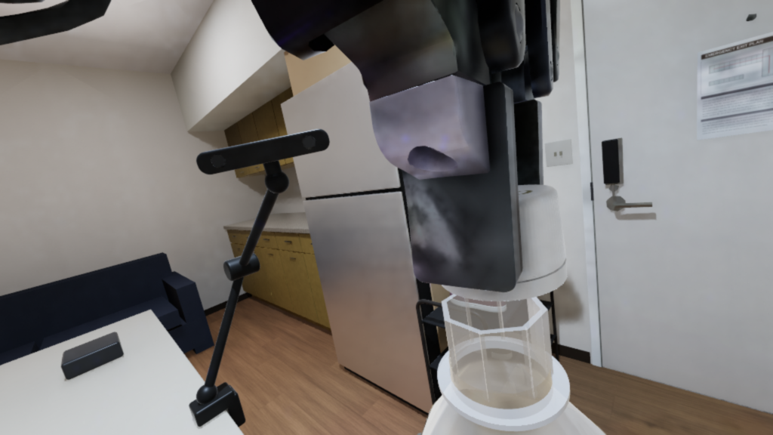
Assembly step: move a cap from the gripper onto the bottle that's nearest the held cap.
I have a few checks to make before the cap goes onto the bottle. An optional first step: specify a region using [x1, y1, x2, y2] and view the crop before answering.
[380, 170, 620, 410]
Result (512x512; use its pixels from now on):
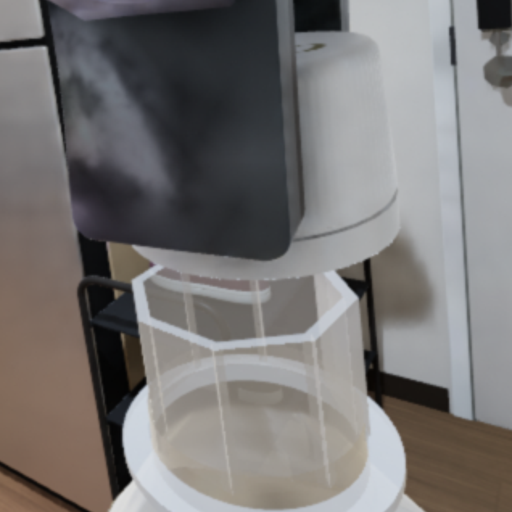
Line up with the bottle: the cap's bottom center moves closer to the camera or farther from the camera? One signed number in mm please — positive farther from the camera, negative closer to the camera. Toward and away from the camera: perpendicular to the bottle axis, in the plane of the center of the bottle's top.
-4
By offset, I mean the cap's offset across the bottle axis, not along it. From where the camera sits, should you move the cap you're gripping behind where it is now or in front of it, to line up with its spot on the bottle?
In front
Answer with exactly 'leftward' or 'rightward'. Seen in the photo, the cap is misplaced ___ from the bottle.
rightward
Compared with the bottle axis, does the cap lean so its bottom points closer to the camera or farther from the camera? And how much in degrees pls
0°
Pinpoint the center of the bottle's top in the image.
(235, 288)
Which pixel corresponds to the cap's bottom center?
(253, 221)
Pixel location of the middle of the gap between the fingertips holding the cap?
(235, 178)
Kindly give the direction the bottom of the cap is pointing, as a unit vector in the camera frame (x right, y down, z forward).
[0.19, 0.97, 0.17]
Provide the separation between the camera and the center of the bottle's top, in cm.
8.2 cm
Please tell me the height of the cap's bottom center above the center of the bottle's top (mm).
7 mm
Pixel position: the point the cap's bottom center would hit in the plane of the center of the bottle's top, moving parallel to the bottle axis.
(259, 270)
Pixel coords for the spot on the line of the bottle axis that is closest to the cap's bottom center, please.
(228, 237)
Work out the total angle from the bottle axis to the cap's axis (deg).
1°
